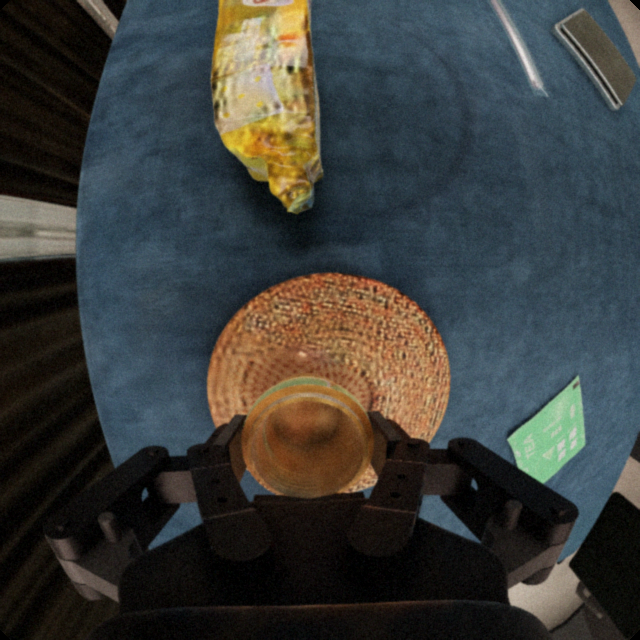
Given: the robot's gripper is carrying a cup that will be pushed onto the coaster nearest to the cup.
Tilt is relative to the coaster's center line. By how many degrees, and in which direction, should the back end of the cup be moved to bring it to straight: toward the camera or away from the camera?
8°, away from the camera
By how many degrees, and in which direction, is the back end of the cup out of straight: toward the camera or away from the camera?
8°, toward the camera
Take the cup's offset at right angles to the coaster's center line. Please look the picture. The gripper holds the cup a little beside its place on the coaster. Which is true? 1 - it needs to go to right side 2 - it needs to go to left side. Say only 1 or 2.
1
